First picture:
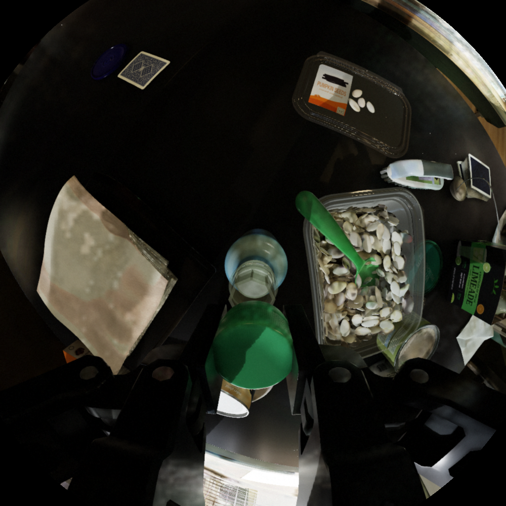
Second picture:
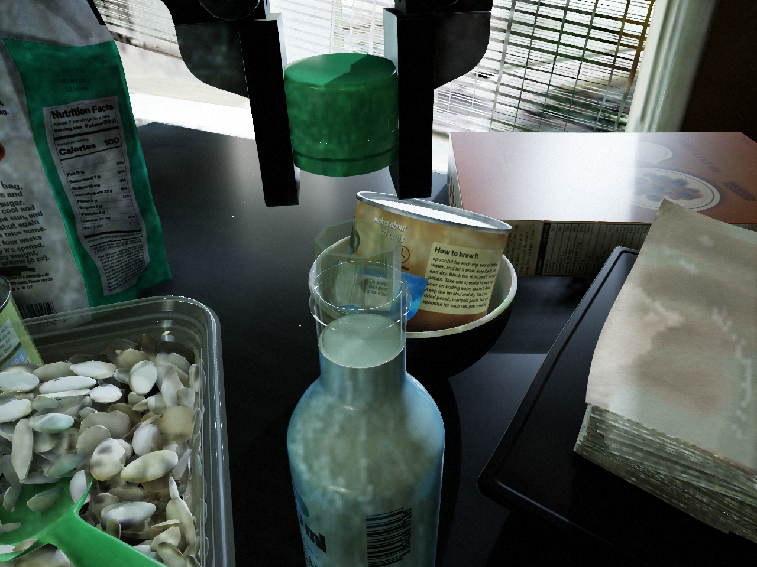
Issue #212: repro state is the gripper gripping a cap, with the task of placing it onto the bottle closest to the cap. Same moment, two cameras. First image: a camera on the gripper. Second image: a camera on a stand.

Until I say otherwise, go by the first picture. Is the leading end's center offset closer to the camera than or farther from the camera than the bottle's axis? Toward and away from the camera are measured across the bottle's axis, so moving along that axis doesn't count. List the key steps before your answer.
The first picture: leading end at (254, 332), bottle at (251, 299)
The second picture: leading end at (344, 152), bottle at (357, 237)
Let g be the gap along the axis, d the offset away from the first picture's camera, and s the offset to the right in the first picture
s ≈ 2.4 mm
In the first picture it looks 11.9 mm out along the axis: 0.38 g + 0.92 d - 0.03 s = 11.9
In the second picture it looks 19.3 mm out along the axis: 0.88 g + 0.47 d + 0.02 s = 19.3
Solving: g = 19.2 mm, d = 5.1 mm
Answer: farther
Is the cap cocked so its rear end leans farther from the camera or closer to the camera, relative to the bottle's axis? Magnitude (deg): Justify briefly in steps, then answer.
Leading end at (254, 332)
10 mm back along its center line: (253, 345)
If it were straight, that would be at (253, 347)
The difference has a component of 2.1 px closer to the camera
At about 2.46 px/mm, that's 2.1 / 2.46 = 0.9 mm
Its rear end leans asin(0.9 / 10) = 5° that way, so its leading end points farther from the camera
Answer: closer, 5 deg
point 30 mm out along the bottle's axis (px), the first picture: (247, 335)
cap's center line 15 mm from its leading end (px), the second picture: (340, 84)
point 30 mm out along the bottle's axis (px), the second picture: (352, 108)
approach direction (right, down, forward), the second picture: [0.02, 0.84, 0.54]
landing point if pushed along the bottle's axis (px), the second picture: (348, 227)
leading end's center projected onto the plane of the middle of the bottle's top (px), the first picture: (255, 310)
